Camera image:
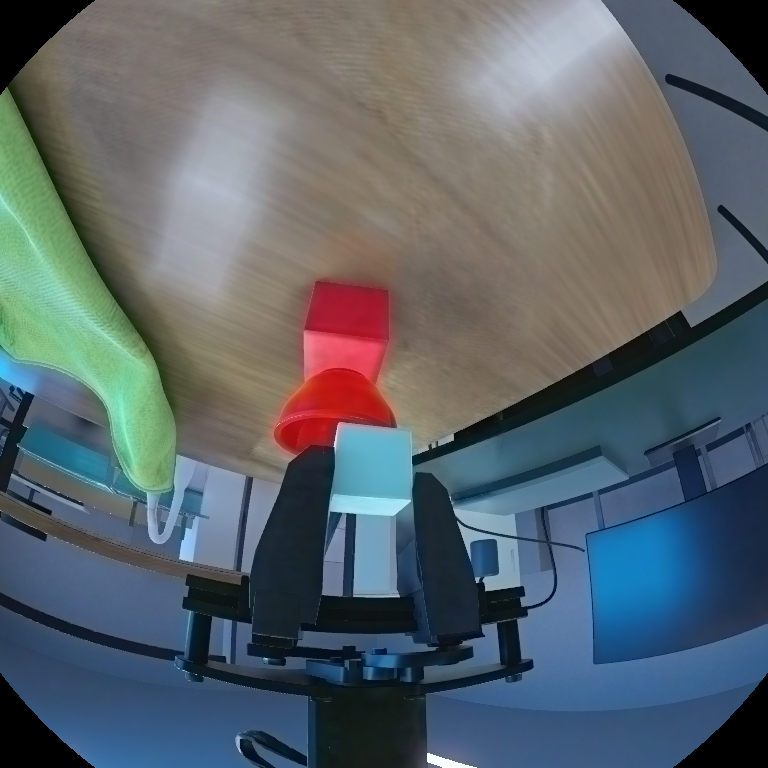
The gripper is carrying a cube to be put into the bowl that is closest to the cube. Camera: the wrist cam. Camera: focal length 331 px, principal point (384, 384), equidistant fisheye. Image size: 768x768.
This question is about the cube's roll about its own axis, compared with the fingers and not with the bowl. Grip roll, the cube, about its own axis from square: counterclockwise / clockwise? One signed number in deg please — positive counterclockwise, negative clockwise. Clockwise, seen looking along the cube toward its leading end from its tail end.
-2

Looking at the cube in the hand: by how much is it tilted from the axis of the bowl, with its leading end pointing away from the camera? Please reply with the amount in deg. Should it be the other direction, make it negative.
1

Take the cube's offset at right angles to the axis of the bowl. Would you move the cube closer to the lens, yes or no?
No

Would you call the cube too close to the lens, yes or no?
Yes

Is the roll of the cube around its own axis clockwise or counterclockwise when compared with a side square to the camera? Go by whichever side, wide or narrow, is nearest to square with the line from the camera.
clockwise

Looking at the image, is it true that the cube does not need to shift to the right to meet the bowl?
Yes

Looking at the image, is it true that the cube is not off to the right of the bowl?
No
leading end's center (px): (369, 440)
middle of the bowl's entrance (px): (336, 444)
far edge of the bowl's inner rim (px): (337, 463)
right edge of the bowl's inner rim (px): (393, 447)
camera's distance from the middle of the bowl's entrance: 12.3 cm
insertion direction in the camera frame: [0.01, -0.83, 0.55]
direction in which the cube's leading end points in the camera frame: [0.01, -0.83, 0.56]
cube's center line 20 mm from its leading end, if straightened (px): (367, 497)
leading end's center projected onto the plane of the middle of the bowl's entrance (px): (369, 434)
